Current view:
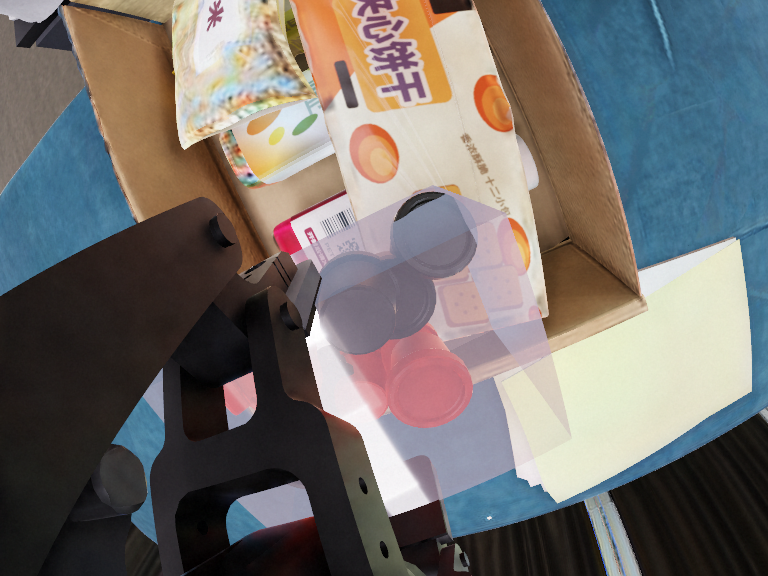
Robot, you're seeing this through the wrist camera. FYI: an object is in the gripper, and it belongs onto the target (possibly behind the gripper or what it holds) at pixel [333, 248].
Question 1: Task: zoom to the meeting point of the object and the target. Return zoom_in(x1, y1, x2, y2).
zoom_in(150, 100, 600, 550)
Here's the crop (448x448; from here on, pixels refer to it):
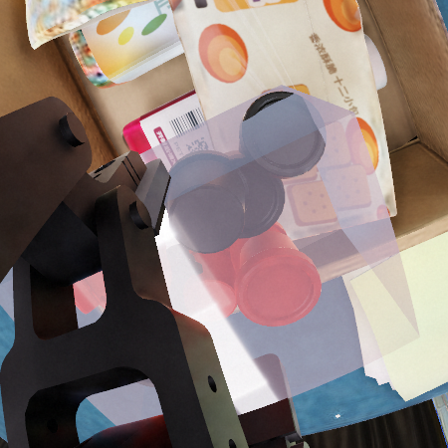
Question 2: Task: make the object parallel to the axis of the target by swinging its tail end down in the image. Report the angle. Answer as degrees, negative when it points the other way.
0.8
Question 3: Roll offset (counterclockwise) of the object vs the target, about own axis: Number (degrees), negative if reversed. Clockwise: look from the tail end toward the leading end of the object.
0.7
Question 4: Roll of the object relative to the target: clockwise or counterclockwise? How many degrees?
counterclockwise, 0.7 degrees
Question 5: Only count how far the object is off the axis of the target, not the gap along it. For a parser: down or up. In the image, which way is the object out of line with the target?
down
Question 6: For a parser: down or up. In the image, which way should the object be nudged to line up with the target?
up
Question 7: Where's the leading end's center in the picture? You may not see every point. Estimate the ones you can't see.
[211, 211]
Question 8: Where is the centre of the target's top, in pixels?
[182, 147]
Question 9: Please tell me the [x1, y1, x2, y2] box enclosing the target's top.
[125, 91, 233, 196]
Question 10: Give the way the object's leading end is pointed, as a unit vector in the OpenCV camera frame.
[-0.07, -0.33, 0.94]
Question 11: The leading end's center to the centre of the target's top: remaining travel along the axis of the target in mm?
76.2 mm
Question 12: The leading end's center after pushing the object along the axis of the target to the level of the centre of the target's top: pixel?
[229, 164]
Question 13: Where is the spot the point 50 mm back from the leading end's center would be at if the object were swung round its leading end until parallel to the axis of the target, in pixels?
[188, 268]
